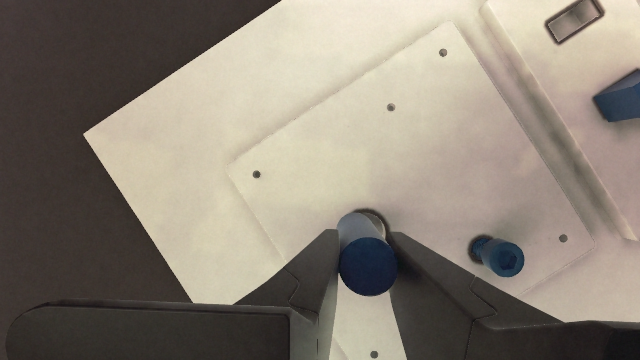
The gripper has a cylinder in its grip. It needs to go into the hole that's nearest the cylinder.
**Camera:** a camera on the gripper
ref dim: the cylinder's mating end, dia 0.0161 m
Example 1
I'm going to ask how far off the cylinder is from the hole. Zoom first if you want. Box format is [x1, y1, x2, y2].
[320, 160, 430, 270]
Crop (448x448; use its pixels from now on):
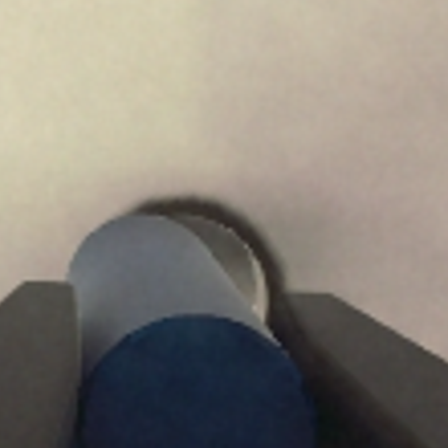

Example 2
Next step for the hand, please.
Shift the cylinder 4 mm right and 2 mm down in the image. Then slide it straight in.

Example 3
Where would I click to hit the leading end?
(143,293)

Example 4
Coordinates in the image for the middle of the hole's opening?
(179,303)

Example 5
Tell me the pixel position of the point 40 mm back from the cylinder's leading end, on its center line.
(185,399)

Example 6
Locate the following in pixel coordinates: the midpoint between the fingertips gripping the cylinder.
(149,351)

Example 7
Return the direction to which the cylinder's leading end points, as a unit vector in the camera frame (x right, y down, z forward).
[0.03, -0.04, 1.00]

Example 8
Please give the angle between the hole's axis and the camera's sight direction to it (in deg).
12 degrees

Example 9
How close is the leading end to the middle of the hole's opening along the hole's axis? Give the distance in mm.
Unclear from nearly end-on: roughly 0 to 15 mm. A side view would settle it.

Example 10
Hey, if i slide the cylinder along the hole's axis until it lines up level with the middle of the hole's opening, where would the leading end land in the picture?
(140,287)
